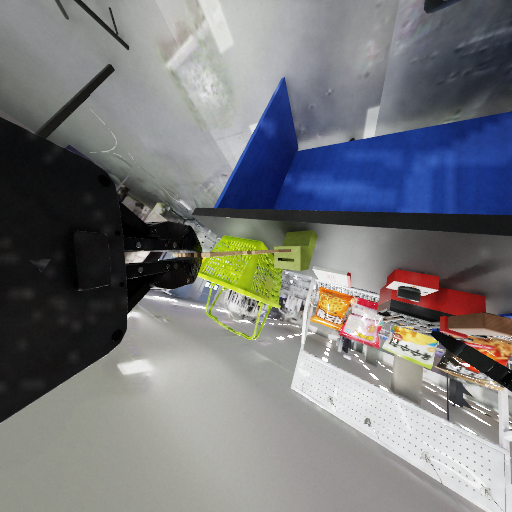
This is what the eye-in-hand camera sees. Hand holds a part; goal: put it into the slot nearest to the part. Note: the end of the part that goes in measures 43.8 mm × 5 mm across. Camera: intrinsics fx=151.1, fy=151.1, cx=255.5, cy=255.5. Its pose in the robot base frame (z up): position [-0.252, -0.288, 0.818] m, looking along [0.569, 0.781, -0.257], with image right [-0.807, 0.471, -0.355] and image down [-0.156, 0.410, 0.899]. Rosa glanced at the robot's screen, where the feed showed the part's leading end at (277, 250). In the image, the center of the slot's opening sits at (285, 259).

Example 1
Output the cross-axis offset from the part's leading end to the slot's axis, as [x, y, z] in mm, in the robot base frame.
[-13.1, 6.8, 17.8]
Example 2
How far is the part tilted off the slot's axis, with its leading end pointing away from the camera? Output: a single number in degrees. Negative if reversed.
+2
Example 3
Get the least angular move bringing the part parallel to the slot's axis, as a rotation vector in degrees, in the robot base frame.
[-1, 1, 2]
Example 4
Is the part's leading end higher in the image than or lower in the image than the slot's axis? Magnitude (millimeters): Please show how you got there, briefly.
Leading end at (277, 250), slot at (285, 259)
Gap along the axis ≈ 13.1 mm
Pushed straight in, it lands at (281, 250)
Its miss has a component of 9.6 px up in the image
Scale that way ≈ 0.45 px/mm
Offset = 9.6 / 0.45 = 21.3 mm
So: 21.3 mm higher
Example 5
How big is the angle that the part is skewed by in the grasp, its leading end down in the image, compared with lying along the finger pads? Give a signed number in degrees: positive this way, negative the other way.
0
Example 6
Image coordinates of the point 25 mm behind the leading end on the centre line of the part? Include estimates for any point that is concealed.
(270, 250)
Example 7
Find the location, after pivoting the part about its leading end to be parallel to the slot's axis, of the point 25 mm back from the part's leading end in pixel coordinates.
(270, 251)
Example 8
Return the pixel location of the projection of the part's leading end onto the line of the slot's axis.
(281, 260)
